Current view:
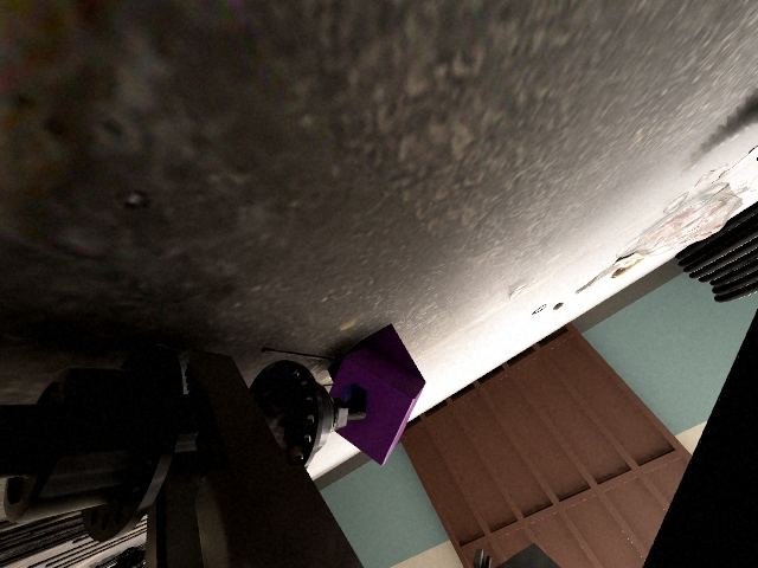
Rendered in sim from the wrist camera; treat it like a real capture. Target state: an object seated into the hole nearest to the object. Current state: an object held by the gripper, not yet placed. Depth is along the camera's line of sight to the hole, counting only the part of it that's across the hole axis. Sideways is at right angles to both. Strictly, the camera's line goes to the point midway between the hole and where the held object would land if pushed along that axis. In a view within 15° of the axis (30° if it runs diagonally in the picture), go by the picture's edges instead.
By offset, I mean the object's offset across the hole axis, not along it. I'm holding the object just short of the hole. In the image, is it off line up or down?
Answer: down
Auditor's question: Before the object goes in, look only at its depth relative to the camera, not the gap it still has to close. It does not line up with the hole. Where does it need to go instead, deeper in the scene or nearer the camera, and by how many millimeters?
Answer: Deeper in the scene, 1.7 mm
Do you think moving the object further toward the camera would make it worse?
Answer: Yes
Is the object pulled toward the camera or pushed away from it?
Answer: pulled
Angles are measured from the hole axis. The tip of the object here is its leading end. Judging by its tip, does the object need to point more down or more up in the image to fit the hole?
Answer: up
